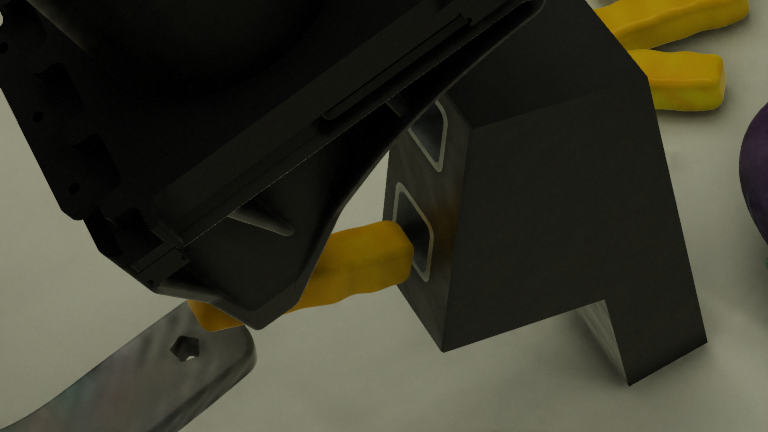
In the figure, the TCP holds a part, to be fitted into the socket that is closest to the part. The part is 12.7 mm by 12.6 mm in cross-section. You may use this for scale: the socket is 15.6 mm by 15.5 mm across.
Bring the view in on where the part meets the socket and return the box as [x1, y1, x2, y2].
[310, 180, 510, 380]
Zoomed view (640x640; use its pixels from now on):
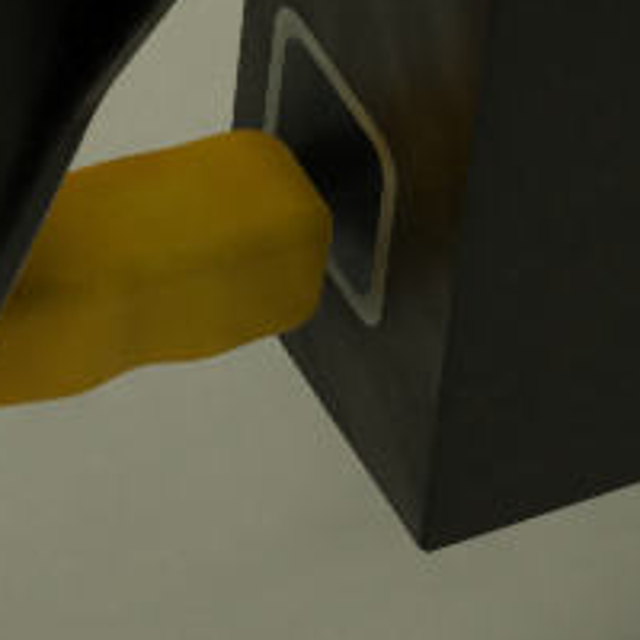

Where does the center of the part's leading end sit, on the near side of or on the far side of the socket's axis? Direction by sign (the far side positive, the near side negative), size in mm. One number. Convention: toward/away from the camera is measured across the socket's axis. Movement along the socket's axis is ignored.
3

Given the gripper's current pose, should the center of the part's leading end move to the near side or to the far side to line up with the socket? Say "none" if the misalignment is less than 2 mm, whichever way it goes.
Near side

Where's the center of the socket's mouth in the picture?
(327, 165)

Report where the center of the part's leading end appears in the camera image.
(304, 222)

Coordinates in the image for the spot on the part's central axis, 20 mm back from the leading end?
(57, 283)

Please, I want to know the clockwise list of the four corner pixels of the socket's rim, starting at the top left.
(287, 19), (386, 161), (368, 311), (271, 169)

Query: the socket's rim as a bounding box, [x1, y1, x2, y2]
[271, 19, 386, 311]

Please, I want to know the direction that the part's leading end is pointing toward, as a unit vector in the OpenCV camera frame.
[0.89, -0.21, 0.41]

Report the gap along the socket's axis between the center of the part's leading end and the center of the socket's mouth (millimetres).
2 mm

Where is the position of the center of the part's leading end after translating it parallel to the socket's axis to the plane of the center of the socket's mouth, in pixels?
(329, 214)
